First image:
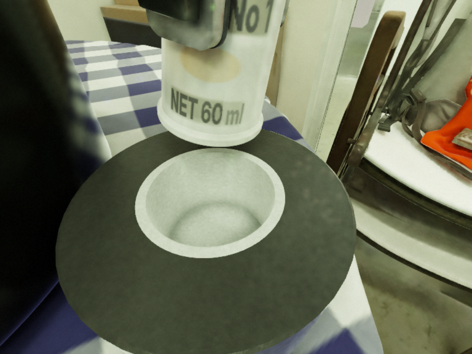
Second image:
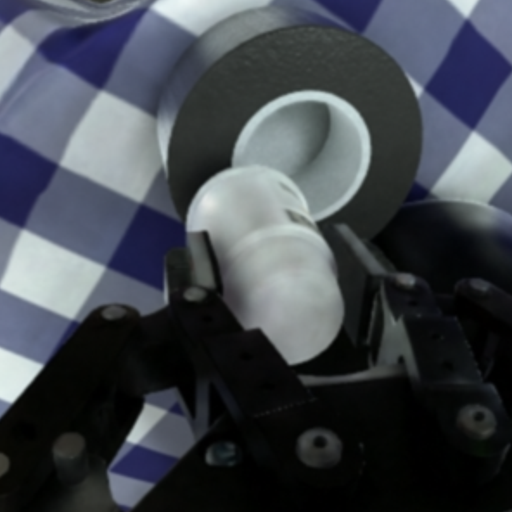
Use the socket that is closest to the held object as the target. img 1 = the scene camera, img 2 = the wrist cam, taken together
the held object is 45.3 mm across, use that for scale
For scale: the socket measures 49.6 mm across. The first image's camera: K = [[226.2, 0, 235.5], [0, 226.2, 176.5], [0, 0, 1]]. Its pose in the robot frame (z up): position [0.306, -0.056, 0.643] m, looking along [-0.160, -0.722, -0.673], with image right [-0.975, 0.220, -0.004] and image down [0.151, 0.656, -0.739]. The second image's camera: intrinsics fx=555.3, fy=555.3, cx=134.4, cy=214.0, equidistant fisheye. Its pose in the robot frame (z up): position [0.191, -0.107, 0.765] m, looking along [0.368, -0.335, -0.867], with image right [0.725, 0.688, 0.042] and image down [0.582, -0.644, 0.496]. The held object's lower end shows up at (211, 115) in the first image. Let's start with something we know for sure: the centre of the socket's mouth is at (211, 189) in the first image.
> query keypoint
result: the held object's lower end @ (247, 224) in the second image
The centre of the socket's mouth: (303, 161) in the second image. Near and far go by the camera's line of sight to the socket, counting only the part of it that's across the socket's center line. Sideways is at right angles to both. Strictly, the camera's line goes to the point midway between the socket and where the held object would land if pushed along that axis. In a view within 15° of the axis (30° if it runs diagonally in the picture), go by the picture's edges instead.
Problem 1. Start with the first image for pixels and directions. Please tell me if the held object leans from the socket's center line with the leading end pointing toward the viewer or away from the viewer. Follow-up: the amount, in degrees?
4 deg away
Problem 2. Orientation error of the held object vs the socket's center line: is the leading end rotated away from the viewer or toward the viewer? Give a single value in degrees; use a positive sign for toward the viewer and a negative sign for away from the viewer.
-4
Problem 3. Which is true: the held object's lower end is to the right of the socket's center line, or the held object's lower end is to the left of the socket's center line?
right
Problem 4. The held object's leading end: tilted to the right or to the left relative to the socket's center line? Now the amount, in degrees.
10 deg left
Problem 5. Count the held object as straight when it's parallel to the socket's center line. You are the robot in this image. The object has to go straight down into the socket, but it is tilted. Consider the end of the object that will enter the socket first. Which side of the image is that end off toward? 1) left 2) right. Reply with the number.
1
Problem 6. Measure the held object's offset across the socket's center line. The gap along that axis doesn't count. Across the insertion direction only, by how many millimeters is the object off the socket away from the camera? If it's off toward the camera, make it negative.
+29.9 mm
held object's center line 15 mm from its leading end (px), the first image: (215, 82)
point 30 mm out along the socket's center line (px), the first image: (203, 120)
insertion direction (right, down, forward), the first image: [0.00, 0.74, 0.67]
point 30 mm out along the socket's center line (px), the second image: (330, 198)
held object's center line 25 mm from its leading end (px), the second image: (260, 251)
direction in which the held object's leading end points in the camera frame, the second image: [0.02, -0.34, 0.94]
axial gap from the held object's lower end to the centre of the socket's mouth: 16.2 mm
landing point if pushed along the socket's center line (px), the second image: (238, 202)
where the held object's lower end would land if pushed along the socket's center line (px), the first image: (214, 146)
